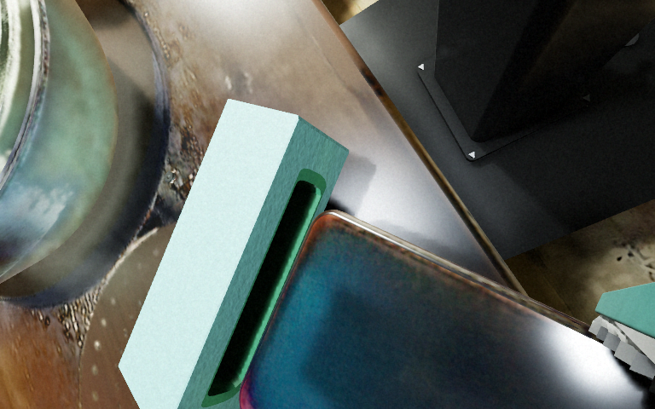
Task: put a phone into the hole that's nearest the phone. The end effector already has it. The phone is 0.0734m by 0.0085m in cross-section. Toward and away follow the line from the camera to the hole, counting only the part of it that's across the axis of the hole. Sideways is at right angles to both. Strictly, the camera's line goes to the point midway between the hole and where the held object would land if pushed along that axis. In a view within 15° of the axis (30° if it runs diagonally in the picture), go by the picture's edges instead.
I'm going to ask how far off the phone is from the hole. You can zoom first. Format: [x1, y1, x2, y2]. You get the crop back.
[80, 9, 480, 409]
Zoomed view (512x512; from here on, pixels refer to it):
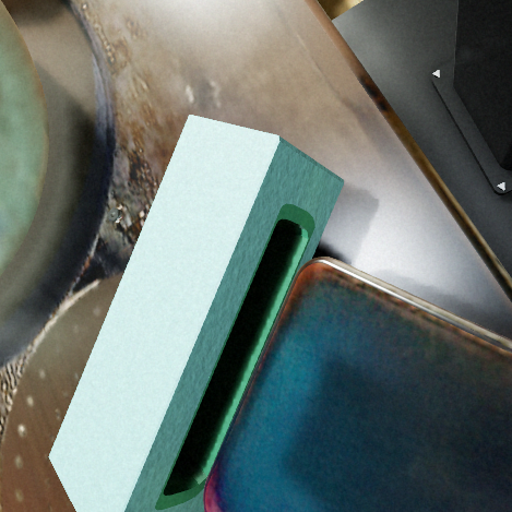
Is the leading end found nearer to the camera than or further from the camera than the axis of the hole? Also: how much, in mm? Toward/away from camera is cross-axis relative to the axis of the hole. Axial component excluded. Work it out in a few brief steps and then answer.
Leading end at (258, 377), hole at (239, 359)
Gap along the axis ≈ 6.9 mm
Pushed straight in, it lands at (242, 364)
Its miss has a component of 5.4 px further from the camera
Scale that way ≈ 2.29 px/mm
Offset = 5.4 / 2.29 = 2.4 mm
Answer: Further, 2.4 mm
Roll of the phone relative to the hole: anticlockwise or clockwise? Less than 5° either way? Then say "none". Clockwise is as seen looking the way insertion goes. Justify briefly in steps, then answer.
Across its leading end, its midline runs from (208, 490) to (308, 262)
Matched to the hole, that would run from (209, 489) to (307, 261)
So it's rolled about 1° clockwise
Answer: none
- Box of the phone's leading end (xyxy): [197, 259, 316, 493]
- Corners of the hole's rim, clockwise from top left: (279, 216), (312, 230), (203, 484), (160, 498)
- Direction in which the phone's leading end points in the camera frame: [-0.72, -0.33, 0.61]
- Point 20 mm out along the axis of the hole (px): (290, 400)
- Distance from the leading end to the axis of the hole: 2.4 mm
